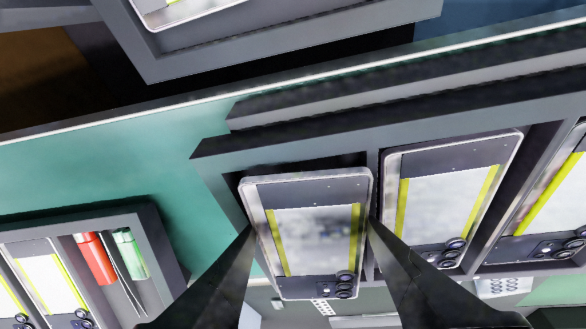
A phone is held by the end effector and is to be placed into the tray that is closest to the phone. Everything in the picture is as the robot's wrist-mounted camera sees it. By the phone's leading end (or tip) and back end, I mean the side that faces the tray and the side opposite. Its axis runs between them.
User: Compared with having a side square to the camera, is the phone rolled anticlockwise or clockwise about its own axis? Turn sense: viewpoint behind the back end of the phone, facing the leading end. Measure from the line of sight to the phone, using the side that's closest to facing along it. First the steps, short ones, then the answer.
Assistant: Across its leading end, its midline runs from (267, 252) to (360, 247)
Square to the camera, that would run from (266, 251) to (360, 248)
So it's rolled about 2° anticlockwise
So: Anticlockwise

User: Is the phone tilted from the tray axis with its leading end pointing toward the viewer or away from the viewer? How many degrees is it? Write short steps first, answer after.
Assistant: Leading end at (312, 249)
10 mm back along its center line: (313, 261)
If it were straight, that would be at (313, 261)
The difference has a component of 0.2 px toward the viewer
At about 0.63 px/mm, that's 0.2 / 0.63 = 0.3 mm
Its back end leans asin(0.3 / 10) = 2° that way, so its leading end points away from the viewer
So: Away, 2 degrees

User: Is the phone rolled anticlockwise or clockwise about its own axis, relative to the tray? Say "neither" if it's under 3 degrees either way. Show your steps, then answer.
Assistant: Across its leading end, its midline runs from (267, 252) to (360, 247)
Matched to the tray, that would run from (268, 254) to (360, 245)
So it's rolled about 5° clockwise
So: Clockwise
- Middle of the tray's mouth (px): (312, 241)
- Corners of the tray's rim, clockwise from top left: (220, 173), (367, 150), (367, 281), (285, 287)
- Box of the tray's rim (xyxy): [220, 150, 367, 287]
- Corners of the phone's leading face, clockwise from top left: (238, 175), (370, 164), (355, 292), (282, 294)
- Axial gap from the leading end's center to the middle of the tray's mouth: 9.7 mm
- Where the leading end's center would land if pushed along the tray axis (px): (312, 239)
